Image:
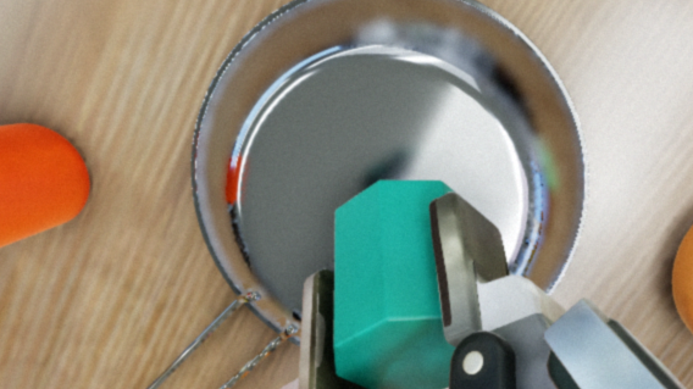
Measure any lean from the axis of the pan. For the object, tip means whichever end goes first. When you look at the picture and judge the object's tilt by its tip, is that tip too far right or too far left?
The tip is too far left.

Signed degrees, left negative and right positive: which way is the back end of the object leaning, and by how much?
+6°

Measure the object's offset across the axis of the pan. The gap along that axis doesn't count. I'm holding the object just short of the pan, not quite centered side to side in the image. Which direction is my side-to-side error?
Rightward.

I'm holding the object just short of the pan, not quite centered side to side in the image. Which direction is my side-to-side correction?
Leftward.

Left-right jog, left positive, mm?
7 mm

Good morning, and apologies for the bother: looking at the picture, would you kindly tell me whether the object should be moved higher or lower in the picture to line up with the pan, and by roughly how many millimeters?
Higher, by 1 mm

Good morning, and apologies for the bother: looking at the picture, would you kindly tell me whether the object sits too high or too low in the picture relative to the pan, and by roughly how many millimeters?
Too low, by 1 mm

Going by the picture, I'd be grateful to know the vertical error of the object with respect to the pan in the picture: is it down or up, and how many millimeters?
Down, 1 mm

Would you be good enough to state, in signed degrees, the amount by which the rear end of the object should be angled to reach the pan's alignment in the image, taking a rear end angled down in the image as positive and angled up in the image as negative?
-35°

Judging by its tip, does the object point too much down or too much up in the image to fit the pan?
up

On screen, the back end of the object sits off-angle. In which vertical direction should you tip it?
Up
